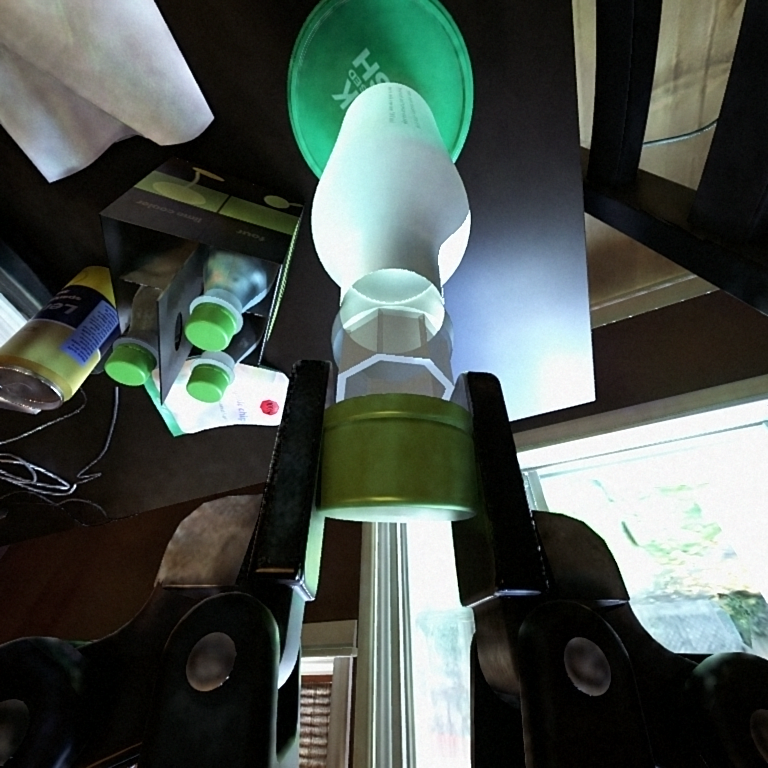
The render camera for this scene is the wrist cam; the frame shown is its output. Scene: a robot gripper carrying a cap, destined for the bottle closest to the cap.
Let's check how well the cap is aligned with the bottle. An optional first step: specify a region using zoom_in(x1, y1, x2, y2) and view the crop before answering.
zoom_in(250, 330, 490, 570)
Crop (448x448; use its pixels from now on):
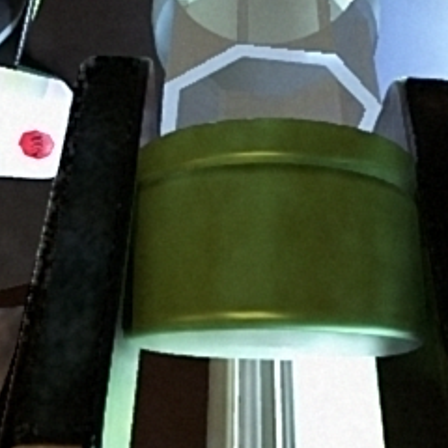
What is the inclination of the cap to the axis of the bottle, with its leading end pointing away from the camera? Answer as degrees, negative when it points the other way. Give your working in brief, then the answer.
If it were straight, the cap would be seen about 55° from end-on
It's seen about 71° from end-on
Its back end leans 71 - 55 = 16° further from the camera, so its leading end points nearer to the camera
=> -16
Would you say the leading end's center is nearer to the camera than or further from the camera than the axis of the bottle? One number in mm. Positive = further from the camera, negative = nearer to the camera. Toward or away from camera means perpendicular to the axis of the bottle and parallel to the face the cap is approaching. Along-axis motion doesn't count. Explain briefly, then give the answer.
Leading end at [271, 174], bottle at [267, 124]
Gap along the axis ≈ 3.9 mm
Pushed straight on, it lands at [271, 142]
Its miss has a component of 17.7 px further from the camera
Scale that way ≈ 6.24 px/mm
Offset = 17.7 / 6.24 = 2.8 mm
=> 2.8
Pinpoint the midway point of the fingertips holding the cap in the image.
[268, 117]
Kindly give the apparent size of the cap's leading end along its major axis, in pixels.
284 px
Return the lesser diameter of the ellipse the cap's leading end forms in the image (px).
96 px
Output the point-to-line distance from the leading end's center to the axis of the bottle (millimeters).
2.9 mm
